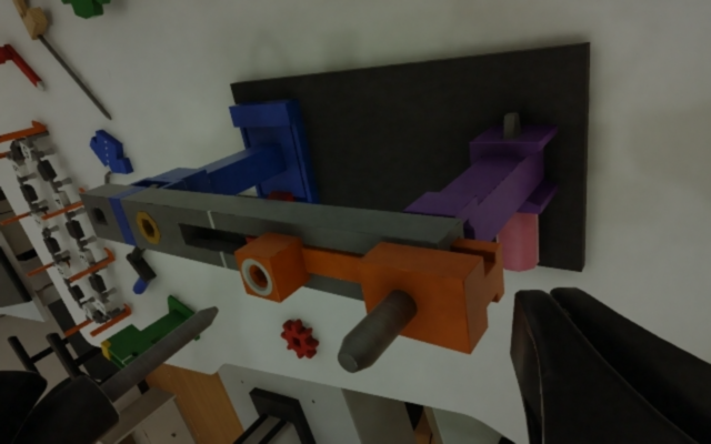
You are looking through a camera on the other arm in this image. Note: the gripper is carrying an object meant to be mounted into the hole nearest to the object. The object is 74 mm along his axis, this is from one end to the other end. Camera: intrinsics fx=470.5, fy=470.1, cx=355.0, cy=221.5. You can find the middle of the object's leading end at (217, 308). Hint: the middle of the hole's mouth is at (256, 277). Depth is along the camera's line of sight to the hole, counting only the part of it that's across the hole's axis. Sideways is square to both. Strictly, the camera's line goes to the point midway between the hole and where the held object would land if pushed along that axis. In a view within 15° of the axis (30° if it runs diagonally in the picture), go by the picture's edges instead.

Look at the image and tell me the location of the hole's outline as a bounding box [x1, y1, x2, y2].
[246, 264, 267, 290]
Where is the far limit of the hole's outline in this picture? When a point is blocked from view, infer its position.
(250, 281)
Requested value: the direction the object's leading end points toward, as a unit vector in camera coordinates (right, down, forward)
[0.59, -0.49, 0.64]
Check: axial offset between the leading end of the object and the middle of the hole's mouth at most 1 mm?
No
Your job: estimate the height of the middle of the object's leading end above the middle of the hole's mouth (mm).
19.0
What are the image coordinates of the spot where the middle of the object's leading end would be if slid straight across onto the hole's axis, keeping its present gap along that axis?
(215, 305)
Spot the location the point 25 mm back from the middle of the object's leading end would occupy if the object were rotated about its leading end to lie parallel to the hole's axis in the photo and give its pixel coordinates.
(149, 354)
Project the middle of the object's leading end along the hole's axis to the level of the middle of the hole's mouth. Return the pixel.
(258, 280)
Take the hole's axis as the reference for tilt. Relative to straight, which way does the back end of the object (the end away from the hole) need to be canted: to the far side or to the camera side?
Camera side
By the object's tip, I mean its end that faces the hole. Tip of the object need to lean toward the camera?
No
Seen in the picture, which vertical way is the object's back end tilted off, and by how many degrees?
Down, 3°
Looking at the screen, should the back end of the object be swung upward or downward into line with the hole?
upward
